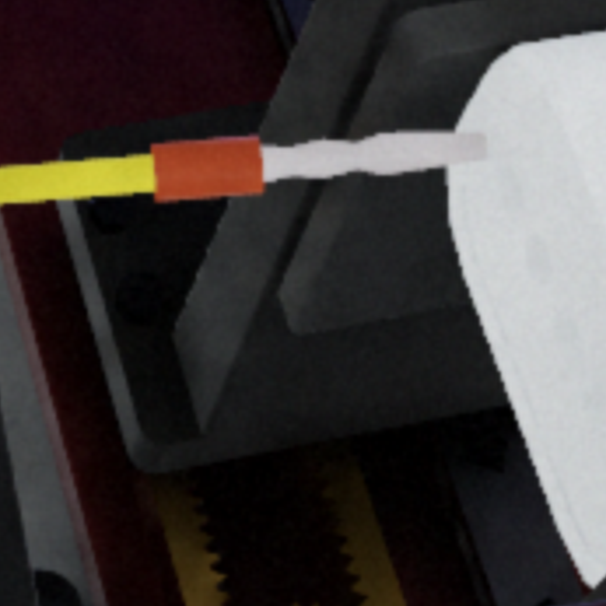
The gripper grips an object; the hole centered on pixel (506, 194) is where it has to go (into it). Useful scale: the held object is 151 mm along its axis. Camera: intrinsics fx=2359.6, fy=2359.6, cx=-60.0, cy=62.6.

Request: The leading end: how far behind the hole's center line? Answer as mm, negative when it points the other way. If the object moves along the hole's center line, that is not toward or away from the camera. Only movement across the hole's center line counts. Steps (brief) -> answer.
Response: Leading end at (484, 145), hole at (506, 194)
Gap along the axis ≈ 1.5 mm
Pushed straight in, it lands at (510, 141)
Its miss has a component of 13.4 px toward the viewer
Scale that way ≈ 7.62 px/mm
Offset = 13.4 / 7.62 = 1.8 mm
Final answer: -1.8
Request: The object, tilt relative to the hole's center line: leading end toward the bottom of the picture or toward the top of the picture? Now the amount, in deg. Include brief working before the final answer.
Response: Leading end at (484, 145)
20 mm back along its center line: (110, 176)
If it were straight, that would be at (125, 206)
The difference has a component of 33.5 px toward the top of the picture
At about 19.05 px/mm, that's 33.5 / 19.05 = 1.8 mm
Its back end leans asin(1.8 / 20) = 5° that way, so its leading end points toward the bottom of the picture
Final answer: 5 degrees down
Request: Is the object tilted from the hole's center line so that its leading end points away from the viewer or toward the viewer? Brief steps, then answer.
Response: If it were straight, the object would be seen about 67° from end-on
It's seen about 79° from end-on
Its back end leans 79 - 67 = 12° away from the viewer, so its leading end points toward the viewer
Final answer: Toward
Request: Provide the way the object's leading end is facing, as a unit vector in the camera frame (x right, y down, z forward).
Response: [1.00, -0.08, -0.03]
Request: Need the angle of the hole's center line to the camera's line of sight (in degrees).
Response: 67
